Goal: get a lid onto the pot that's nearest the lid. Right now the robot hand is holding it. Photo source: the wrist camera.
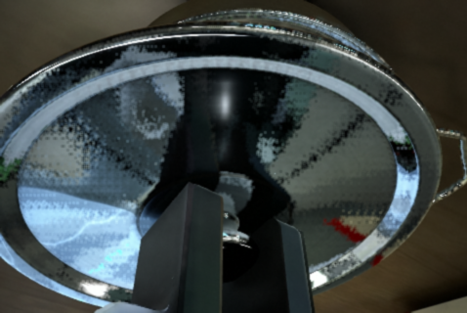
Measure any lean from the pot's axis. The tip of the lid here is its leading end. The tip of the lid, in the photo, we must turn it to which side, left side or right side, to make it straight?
right

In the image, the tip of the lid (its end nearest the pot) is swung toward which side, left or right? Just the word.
left

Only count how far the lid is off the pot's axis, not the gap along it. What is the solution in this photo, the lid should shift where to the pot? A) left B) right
B

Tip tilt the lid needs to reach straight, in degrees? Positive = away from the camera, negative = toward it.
+8°

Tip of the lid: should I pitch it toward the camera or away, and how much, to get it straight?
Away, 8°

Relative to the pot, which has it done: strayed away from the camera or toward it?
toward

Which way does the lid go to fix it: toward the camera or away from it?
Away from the camera, 16.5 mm.

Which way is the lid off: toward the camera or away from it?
Toward the camera, 16.5 mm.
